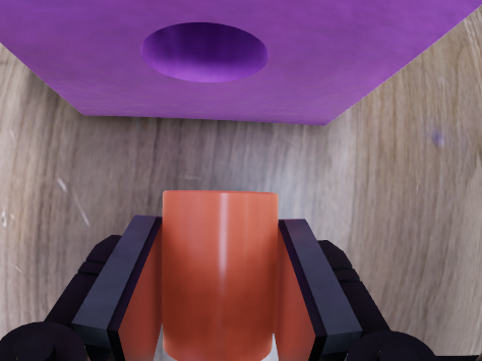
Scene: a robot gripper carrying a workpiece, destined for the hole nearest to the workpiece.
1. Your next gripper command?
Shift the workpiece 5.0 mm left and 2.7 mm closer to the camera. Then push it straight in.
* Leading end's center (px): (220, 193)
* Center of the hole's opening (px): (204, 57)
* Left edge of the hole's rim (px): (141, 56)
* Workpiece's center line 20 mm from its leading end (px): (219, 283)
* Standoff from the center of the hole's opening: 30.7 mm
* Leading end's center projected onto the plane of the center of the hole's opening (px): (225, 63)
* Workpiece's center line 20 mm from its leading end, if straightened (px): (217, 283)
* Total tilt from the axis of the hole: 1°
